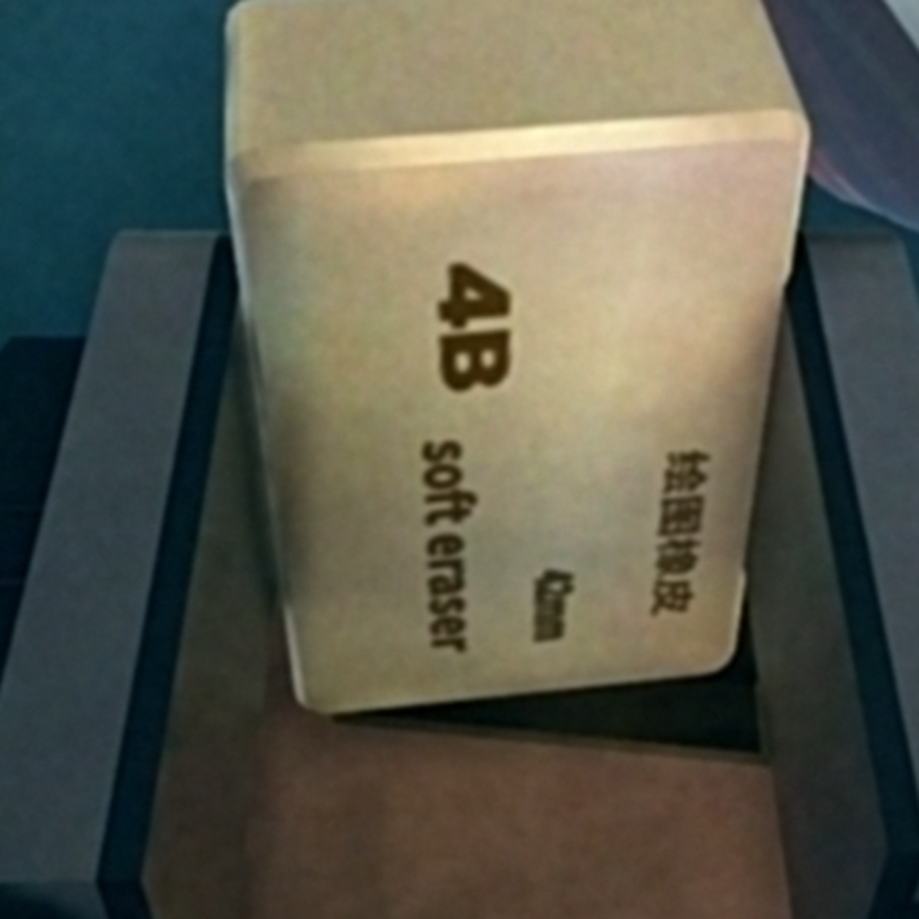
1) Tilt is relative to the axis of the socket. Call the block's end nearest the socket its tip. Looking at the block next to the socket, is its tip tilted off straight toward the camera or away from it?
Its tip is tilted off away from the camera.
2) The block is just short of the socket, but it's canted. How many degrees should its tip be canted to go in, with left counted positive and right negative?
+10°
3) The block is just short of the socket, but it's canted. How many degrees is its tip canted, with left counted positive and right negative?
-10°
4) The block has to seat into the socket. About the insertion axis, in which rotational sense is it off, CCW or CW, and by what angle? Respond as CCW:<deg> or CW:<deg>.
CCW:8
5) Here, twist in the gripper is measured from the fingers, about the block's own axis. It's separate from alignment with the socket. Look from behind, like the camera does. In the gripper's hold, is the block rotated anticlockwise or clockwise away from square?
It's rotated anticlockwise by 6 degrees.
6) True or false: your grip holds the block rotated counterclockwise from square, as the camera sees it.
True
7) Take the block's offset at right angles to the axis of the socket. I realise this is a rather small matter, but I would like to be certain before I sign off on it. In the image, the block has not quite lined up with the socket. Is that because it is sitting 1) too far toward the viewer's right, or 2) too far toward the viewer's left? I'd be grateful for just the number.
2
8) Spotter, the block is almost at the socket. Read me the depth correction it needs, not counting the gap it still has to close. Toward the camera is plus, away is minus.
-5.7 mm
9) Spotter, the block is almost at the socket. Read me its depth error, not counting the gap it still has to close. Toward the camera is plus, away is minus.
+5.7 mm
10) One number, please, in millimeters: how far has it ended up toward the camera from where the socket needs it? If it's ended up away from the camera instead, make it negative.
+5.7 mm
